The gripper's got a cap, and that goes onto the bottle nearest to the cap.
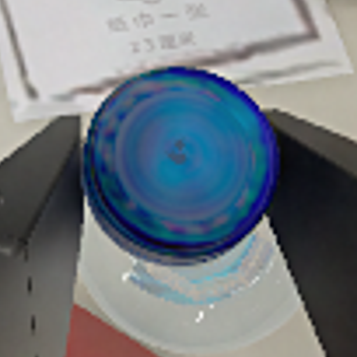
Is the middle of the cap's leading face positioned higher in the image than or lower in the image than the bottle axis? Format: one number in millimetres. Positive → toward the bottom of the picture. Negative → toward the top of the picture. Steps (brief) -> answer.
Leading end at (171,175), bottle at (203,230)
Gap along the axis ≈ 9.6 mm
Pushed straight on, it lands at (170,176)
Its miss has a component of 53.8 px toward the top of the picture
Scale that way ≈ 5.12 px/mm
Offset = 53.8 / 5.12 = 10.5 mm
Answer: -10.5
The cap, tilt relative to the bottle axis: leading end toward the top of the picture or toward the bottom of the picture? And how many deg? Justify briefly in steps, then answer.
Leading end at (171,175)
10 mm back along its center line: (178,162)
If it were straight, that would be at (171,175)
The difference has a component of 12.8 px toward the top of the picture
At about 6.03 px/mm, that's 12.8 / 6.03 = 2.1 mm
Its tail end leans asin(2.1 / 10) = 12° that way, so its leading end points toward the bottom of the picture
Answer: down, 12°
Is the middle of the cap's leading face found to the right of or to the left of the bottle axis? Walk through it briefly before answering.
Leading end at (171,175), bottle at (203,230)
Gap along the axis ≈ 9.6 mm
Pushed straight on, it lands at (170,176)
Its miss has a component of 32.2 px to the left
Scale that way ≈ 5.11 px/mm
Offset = 32.2 / 5.11 = 6.3 mm
Answer: left
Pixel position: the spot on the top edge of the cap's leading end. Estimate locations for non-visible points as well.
(167,93)
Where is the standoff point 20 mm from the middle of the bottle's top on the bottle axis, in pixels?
(211,240)
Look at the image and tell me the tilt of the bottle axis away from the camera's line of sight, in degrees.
6°
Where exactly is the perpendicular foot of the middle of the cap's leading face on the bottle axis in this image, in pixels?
(207,234)
